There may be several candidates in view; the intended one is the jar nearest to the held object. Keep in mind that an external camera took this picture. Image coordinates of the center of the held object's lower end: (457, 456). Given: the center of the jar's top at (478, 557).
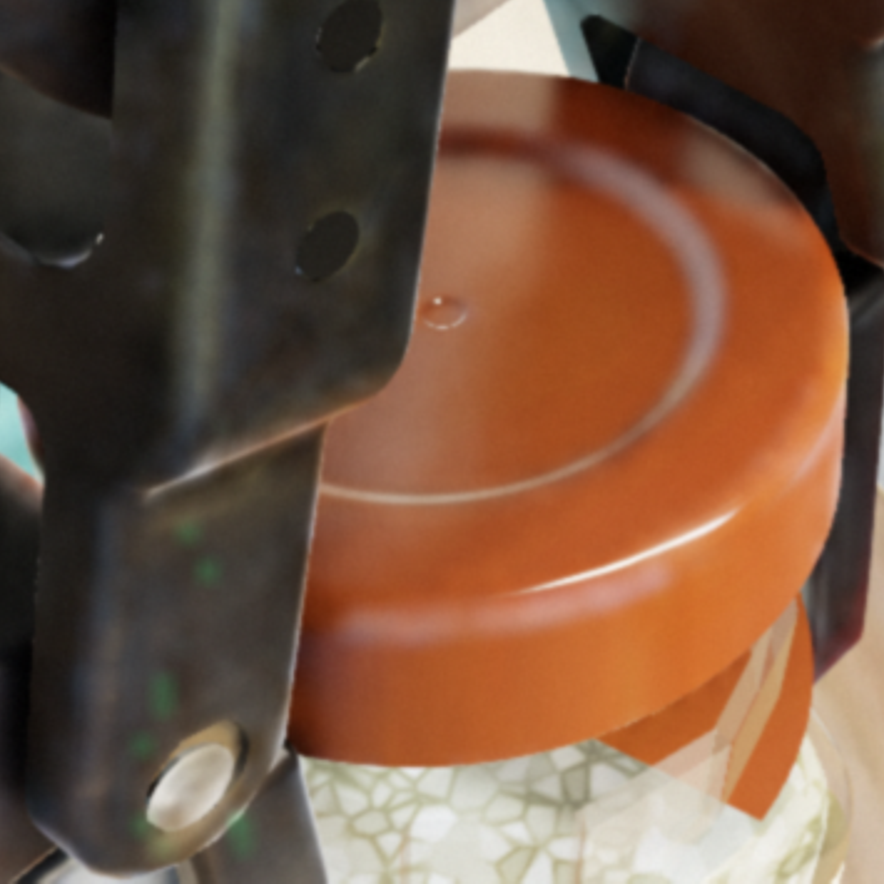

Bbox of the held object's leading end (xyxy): [53, 208, 840, 773]
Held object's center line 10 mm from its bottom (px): (444, 328)
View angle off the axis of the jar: 36 deg
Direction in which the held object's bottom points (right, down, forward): [-0.07, 0.73, 0.68]
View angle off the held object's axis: 45 deg
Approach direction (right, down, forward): [-0.17, 0.66, 0.73]
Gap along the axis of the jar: 8 mm
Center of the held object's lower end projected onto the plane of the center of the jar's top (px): (454, 541)
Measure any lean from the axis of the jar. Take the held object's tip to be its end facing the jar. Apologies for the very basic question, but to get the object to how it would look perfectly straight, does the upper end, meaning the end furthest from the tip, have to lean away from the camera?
No
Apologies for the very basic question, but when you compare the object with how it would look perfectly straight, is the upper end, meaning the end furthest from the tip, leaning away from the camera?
Yes
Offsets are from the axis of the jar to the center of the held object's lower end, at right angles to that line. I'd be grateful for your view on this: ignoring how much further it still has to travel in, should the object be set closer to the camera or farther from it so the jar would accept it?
closer
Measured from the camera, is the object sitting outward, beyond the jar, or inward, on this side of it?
Outward
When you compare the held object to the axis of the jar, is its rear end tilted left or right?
Left
